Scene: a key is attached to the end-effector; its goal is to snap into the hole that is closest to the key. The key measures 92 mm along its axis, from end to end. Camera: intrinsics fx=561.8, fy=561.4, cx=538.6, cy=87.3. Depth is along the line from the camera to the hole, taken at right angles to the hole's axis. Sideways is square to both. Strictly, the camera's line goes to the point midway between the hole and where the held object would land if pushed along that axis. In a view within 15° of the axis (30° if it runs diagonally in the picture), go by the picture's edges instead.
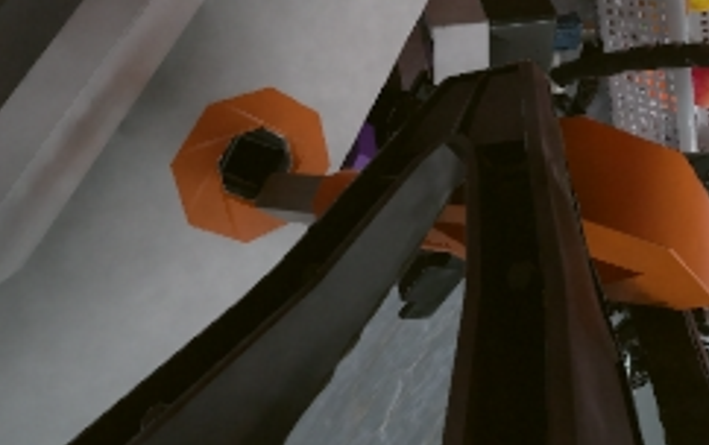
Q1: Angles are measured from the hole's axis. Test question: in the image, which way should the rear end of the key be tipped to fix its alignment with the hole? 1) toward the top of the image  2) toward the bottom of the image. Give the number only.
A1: 2
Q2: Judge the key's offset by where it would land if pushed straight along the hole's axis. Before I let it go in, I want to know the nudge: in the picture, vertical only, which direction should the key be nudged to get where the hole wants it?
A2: Up
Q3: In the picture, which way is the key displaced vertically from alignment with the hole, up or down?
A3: Down
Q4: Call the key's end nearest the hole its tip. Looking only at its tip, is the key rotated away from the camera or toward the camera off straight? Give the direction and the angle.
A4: Toward the camera, 3°
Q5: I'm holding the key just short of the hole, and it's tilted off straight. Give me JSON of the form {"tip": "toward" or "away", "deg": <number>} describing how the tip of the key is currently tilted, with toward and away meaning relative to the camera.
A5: {"tip": "toward", "deg": 3}
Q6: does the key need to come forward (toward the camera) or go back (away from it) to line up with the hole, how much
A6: forward, 3.0 mm
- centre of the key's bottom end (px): (270, 196)
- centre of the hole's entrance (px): (259, 164)
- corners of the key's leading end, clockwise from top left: (265, 175), (289, 187), (275, 217), (249, 205)
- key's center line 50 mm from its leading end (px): (451, 212)
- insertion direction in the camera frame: [-0.78, -0.10, 0.62]
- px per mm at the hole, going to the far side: 4.3
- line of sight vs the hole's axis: 28 degrees
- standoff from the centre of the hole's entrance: 5.2 mm
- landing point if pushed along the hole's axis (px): (258, 191)
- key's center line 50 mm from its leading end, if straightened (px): (422, 264)
